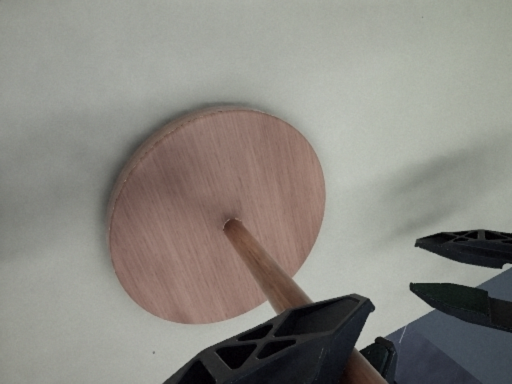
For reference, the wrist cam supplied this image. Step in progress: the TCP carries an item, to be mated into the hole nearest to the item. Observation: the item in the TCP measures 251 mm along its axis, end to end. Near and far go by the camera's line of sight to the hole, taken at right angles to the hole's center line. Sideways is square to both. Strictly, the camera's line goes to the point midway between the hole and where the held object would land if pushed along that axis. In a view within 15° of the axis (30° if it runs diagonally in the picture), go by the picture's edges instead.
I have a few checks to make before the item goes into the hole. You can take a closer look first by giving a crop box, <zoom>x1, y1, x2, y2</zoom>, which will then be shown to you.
<zoom>200, 180, 300, 280</zoom>
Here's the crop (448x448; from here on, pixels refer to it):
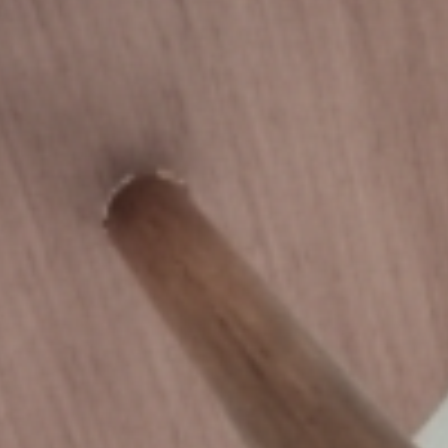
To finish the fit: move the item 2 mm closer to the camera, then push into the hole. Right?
No. That move goes the wrong way. Swing the item's rear end 2° right and 20° farther from the camera, pivoting on its leading end. Shift the item 2 mm farther from the camera. Then push it straight in.
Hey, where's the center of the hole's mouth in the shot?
(147, 211)
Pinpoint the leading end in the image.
(147, 216)
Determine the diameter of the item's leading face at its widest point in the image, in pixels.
88
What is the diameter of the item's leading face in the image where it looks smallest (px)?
83
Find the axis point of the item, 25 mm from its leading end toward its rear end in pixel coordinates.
(184, 265)
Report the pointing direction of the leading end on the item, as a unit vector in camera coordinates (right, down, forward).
[-0.24, -0.14, 0.96]
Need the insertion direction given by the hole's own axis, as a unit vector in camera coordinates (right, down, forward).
[-0.47, -0.35, 0.81]
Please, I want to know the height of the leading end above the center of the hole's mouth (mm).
3
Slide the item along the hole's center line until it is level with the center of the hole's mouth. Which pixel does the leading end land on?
(136, 205)
